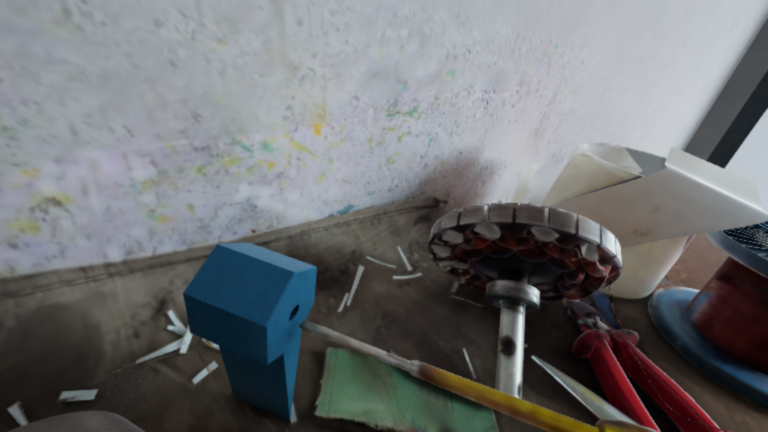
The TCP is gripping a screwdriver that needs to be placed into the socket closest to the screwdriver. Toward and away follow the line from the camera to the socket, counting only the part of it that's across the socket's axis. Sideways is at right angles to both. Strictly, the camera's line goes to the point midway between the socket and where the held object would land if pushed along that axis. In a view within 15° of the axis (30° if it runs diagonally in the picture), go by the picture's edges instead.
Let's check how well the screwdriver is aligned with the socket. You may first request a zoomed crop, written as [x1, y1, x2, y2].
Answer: [260, 270, 360, 370]
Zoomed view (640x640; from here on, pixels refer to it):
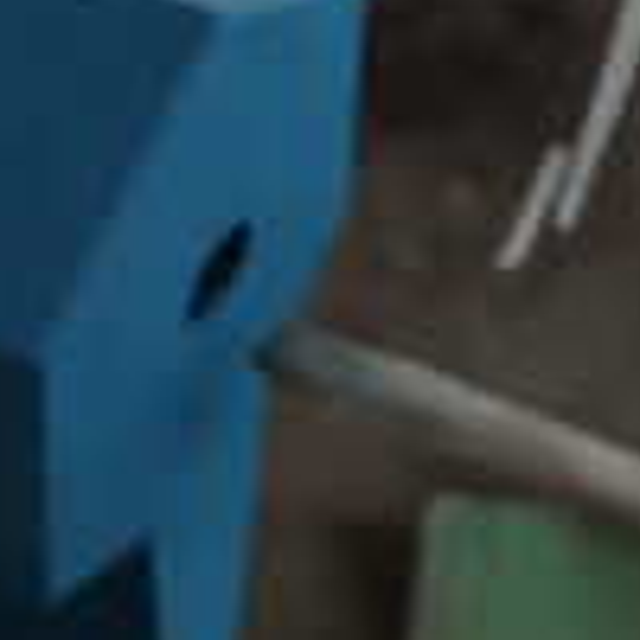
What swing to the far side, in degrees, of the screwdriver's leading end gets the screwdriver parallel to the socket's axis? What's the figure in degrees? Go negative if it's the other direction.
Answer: -5.5
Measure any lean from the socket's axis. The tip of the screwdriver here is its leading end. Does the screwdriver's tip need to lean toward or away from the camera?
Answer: It needs to lean toward the camera.
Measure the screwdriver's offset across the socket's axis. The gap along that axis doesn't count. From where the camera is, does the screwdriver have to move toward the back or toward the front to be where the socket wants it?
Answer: front
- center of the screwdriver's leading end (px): x=263, y=342
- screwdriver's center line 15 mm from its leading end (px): x=469, y=423
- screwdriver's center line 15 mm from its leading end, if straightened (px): x=475, y=426
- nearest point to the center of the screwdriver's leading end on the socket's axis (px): x=257, y=289
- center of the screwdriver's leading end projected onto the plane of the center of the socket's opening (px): x=225, y=327
